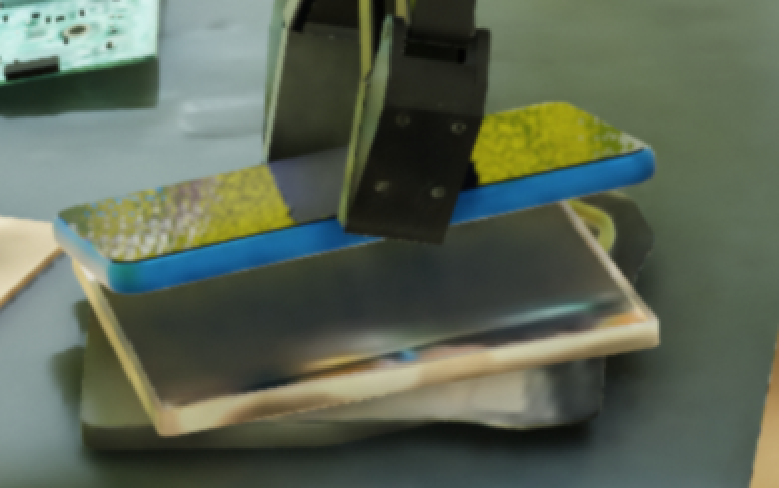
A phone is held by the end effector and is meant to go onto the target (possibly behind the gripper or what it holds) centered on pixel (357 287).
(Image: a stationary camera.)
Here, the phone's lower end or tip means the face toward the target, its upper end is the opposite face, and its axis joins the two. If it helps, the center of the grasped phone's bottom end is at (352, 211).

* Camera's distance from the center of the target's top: 129.5 cm
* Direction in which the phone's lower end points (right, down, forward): [0.16, 0.96, 0.22]
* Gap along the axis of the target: 22.4 mm
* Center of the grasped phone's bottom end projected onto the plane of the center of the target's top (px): (359, 289)

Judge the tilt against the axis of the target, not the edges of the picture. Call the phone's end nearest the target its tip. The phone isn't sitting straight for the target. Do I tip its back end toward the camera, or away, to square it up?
Toward

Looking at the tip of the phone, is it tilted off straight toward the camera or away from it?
Toward

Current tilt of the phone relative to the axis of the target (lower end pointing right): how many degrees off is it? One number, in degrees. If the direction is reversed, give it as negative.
4

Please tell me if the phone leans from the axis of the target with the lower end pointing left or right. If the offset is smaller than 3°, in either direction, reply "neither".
Right

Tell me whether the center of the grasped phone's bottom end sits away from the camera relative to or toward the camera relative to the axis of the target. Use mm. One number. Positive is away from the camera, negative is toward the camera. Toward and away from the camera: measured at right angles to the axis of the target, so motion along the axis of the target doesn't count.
-1.4

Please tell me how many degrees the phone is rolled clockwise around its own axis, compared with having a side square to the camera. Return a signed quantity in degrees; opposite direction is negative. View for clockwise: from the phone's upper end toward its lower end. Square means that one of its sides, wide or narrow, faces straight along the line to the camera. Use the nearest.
-12
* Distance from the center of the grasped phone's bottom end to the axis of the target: 1.5 mm
